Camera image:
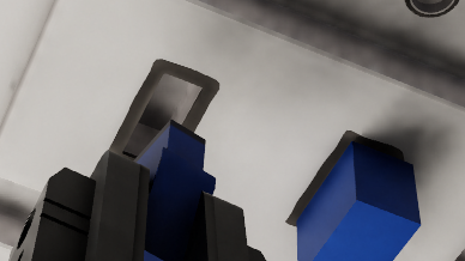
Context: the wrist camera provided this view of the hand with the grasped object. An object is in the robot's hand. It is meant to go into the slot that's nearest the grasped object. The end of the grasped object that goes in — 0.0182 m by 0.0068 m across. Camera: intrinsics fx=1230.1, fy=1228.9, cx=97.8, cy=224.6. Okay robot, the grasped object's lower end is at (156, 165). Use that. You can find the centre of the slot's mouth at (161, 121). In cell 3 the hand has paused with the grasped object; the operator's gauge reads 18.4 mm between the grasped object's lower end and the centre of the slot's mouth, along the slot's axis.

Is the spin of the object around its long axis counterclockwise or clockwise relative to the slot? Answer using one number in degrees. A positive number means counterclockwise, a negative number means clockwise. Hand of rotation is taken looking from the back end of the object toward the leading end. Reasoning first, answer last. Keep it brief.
Across its leading end, its midline runs from (138, 155) to (173, 175)
Matched to the slot, that would run from (136, 157) to (175, 172)
So it's rolled about 11° clockwise
=> -11
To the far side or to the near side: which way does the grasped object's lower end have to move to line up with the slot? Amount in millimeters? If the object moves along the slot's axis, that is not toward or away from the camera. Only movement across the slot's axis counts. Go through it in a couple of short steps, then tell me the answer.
Leading end at (156, 165), slot at (161, 121)
Gap along the axis ≈ 18.4 mm
Pushed straight in, it lands at (163, 98)
Its miss has a component of 23.1 px to the near side
Scale that way ≈ 4.67 px/mm
Offset = 23.1 / 4.67 = 4.9 mm
=> 4.9 mm to the far side
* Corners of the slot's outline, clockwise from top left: (163, 72), (204, 87), (159, 168), (120, 153)
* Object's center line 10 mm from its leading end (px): (150, 205)
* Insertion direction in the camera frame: [0.11, -0.66, 0.74]
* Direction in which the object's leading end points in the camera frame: [0.12, -0.66, 0.74]
